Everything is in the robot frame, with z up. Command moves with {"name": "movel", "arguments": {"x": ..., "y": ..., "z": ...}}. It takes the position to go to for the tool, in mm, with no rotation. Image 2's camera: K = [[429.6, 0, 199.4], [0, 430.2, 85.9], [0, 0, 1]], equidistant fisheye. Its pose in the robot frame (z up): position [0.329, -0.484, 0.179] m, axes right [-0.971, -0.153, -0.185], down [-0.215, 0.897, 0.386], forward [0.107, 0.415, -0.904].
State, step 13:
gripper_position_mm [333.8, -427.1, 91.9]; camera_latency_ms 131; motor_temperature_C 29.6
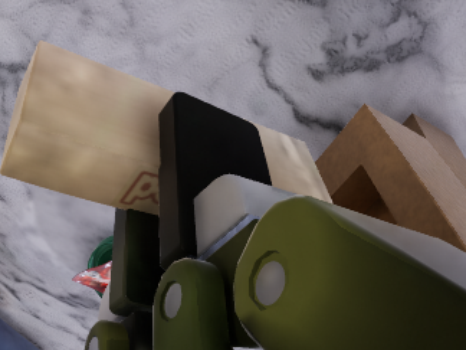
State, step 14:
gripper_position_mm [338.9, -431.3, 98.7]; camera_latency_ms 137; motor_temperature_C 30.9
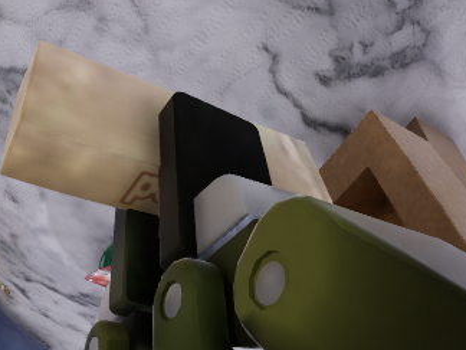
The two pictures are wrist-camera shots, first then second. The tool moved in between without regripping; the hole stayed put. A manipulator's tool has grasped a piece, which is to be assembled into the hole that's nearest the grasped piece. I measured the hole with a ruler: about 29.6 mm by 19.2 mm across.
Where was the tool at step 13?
[333.8, -427.1, 91.9]
